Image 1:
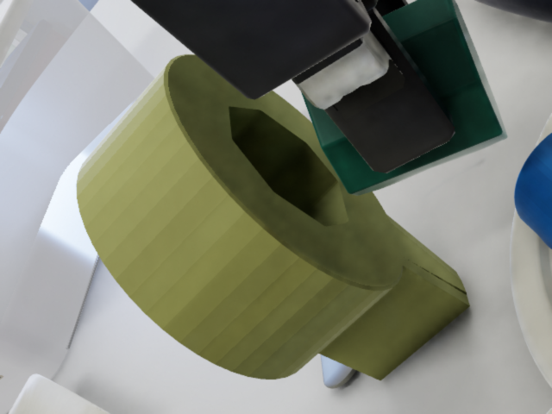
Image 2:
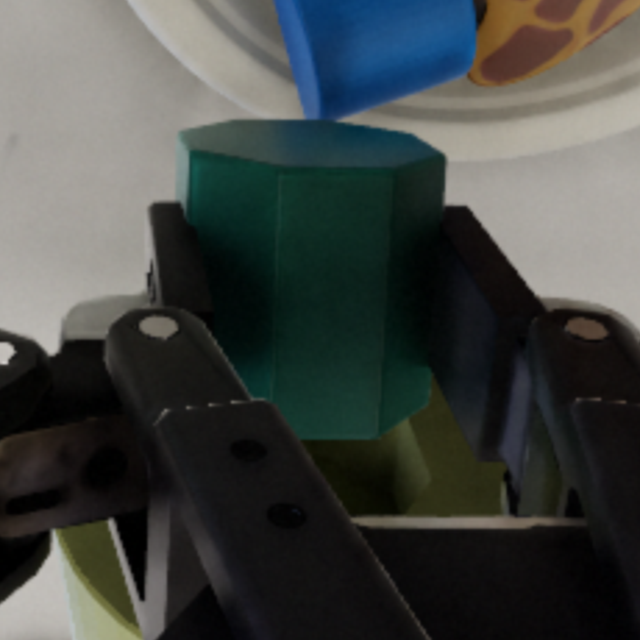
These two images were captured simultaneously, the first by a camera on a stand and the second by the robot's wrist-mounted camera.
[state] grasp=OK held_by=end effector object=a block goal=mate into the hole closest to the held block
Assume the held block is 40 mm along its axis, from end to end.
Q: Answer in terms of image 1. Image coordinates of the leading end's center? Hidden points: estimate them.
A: (330, 128)
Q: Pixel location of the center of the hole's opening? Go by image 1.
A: (291, 165)
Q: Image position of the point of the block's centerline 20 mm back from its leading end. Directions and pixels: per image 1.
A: (402, 98)
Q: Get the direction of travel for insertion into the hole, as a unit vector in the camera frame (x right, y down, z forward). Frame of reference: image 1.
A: [-0.65, 0.65, 0.38]
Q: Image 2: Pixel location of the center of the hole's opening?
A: (292, 451)
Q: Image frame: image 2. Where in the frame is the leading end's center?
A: (295, 387)
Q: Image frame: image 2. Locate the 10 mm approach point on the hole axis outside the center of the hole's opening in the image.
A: (292, 409)
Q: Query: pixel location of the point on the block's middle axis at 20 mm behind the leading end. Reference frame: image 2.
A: (301, 267)
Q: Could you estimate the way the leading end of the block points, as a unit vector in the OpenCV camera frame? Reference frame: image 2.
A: [-0.01, 0.97, 0.22]
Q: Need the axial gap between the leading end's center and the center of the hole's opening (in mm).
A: 14.4
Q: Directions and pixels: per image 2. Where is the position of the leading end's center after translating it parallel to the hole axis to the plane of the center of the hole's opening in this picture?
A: (294, 449)
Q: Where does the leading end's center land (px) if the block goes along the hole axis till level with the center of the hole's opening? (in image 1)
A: (292, 166)
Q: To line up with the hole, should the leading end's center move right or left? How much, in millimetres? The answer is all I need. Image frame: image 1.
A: 0.5 mm left
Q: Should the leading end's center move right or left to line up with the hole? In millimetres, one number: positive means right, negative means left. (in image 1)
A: -0.5
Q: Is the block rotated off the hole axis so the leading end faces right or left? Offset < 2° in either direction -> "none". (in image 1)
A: Left
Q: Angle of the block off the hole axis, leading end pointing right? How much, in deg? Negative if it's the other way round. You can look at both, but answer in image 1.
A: -22
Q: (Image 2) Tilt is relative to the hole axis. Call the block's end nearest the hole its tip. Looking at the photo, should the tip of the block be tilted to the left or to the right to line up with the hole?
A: To the right.
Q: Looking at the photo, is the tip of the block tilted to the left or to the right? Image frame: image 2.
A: To the left.
